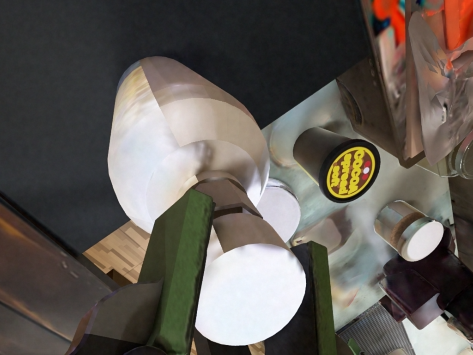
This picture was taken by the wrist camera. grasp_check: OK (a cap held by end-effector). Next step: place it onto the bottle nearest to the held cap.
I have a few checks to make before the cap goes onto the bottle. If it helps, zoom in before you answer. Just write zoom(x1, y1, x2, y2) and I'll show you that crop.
zoom(150, 185, 320, 355)
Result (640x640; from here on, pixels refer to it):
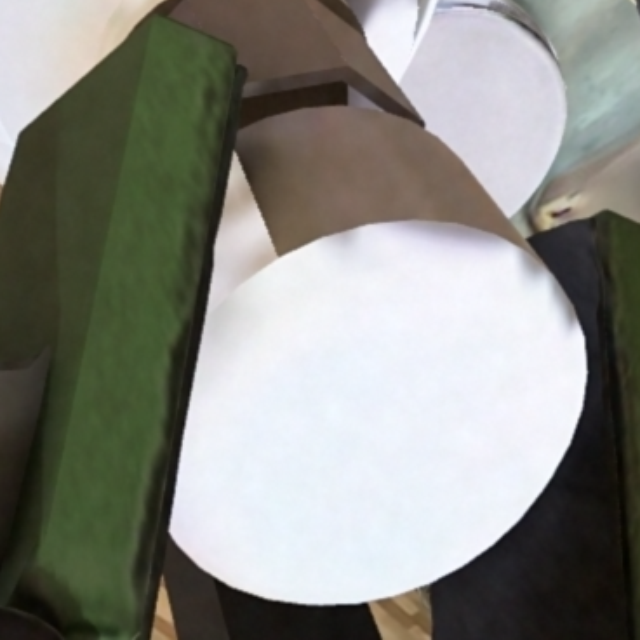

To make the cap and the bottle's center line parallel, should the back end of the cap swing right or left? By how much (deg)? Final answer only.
Right, 1°

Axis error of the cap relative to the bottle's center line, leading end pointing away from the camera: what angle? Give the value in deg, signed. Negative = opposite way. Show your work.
If it were straight, the cap would be seen about 45° from end-on
It's seen about 37° from end-on
Its back end leans 45 - 37 = 8° closer to the camera, so its leading end points farther from the camera
Answer: 8

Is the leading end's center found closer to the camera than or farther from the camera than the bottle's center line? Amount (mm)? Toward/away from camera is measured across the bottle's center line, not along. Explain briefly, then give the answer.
Leading end at [313, 278], bottle at [289, 198]
Gap along the axis ≈ 6.2 mm
Pushed straight on, it lands at [292, 234]
Its miss has a component of 33.7 px farther from the camera
Scale that way ≈ 8.36 px/mm
Offset = 33.7 / 8.36 = 4.0 mm
Answer: Farther, 4.0 mm

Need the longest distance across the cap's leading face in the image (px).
383 px

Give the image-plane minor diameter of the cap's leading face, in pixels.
312 px

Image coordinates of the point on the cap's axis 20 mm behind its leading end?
[384, 437]

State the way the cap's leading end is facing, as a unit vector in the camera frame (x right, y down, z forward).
[-0.26, -0.32, 0.91]

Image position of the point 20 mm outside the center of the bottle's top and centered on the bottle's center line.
[368, 356]

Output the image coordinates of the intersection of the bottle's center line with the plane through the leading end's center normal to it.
[311, 241]

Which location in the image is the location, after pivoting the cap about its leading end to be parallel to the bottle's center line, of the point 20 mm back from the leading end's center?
[400, 460]

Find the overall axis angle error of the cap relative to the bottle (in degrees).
8°
